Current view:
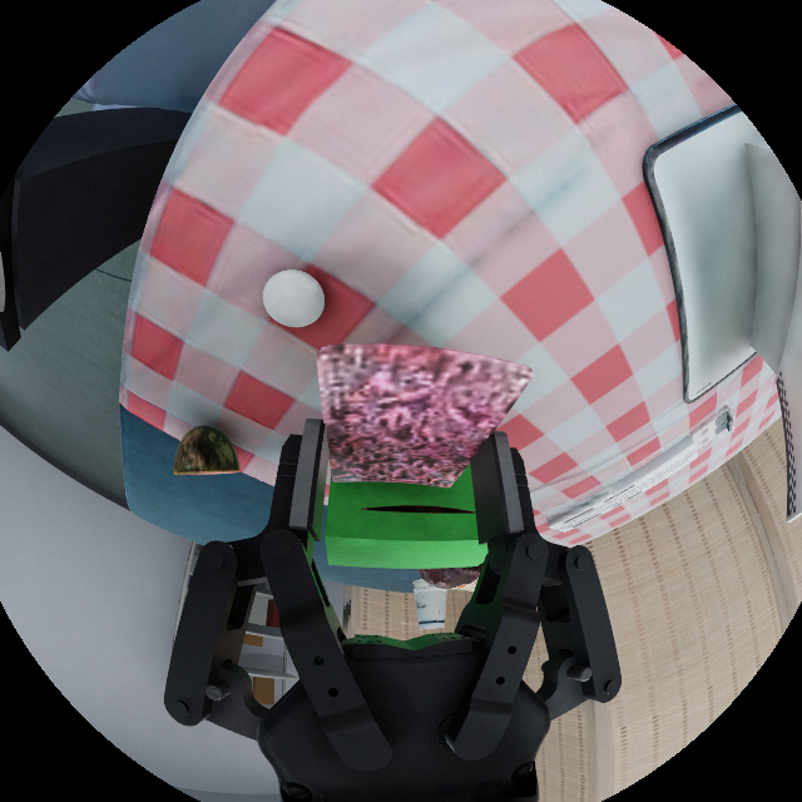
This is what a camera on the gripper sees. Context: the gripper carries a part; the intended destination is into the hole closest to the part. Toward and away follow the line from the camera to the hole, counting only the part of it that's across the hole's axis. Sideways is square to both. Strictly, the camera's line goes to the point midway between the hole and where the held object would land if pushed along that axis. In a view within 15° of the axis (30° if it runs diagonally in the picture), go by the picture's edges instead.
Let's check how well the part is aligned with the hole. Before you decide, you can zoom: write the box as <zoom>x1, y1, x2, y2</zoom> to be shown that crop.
<zoom>240, 240, 600, 600</zoom>
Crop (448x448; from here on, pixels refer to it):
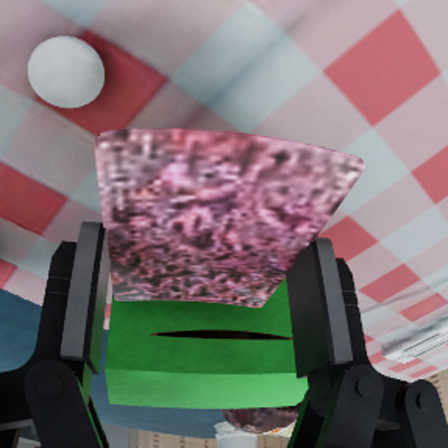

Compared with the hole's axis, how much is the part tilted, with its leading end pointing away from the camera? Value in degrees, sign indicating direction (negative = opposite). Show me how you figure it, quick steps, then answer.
If it were straight, the part would be seen about 30° from end-on
It's seen about 22° from end-on
Its tail end leans 30 - 22 = 8° toward the camera, so its leading end points away from the camera
Answer: 8

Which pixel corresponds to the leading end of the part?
x=188, y=303

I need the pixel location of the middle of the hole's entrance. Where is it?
x=225, y=334

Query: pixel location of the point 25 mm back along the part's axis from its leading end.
x=197, y=276

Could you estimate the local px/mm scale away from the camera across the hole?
2.1

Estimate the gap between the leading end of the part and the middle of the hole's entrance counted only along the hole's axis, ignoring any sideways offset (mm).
17.4

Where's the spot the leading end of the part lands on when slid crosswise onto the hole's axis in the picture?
x=235, y=316

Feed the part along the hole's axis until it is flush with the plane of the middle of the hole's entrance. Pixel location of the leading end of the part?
x=182, y=322

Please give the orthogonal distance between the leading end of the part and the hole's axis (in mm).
18.9
